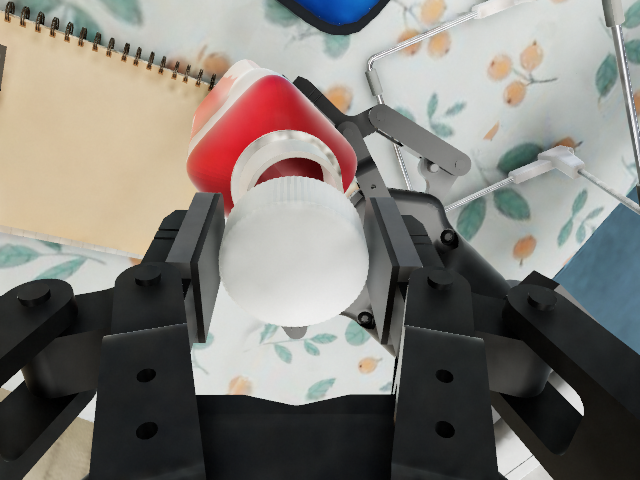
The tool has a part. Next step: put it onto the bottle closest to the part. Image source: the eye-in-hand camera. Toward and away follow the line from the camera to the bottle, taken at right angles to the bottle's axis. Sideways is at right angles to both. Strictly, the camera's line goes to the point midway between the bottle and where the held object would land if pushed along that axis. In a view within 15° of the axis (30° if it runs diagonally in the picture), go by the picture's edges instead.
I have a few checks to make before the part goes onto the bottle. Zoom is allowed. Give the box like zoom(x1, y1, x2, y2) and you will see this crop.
zoom(110, 100, 360, 350)
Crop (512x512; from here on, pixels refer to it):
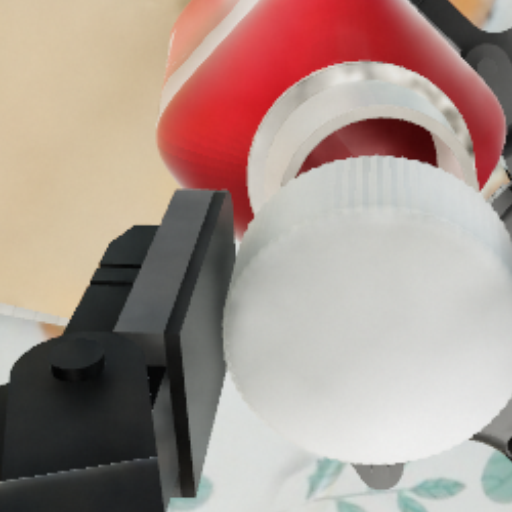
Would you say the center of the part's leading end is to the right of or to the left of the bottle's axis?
Left
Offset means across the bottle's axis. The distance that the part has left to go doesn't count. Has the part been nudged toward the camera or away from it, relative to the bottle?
Away from it
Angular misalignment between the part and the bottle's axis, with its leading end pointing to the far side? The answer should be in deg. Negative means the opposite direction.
-2
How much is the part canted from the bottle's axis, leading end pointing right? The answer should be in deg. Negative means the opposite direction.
13
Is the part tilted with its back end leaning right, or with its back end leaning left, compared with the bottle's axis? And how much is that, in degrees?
Left, 13°
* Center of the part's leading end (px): (377, 285)
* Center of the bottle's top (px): (380, 207)
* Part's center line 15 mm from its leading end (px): (377, 343)
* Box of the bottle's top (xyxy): [278, 106, 479, 300]
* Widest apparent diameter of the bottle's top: 206 px
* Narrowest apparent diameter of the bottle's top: 192 px
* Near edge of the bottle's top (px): (334, 116)
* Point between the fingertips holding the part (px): (378, 274)
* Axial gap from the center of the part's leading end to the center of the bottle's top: 19.5 mm
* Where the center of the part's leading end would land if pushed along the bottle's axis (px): (356, 239)
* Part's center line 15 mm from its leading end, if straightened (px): (398, 329)
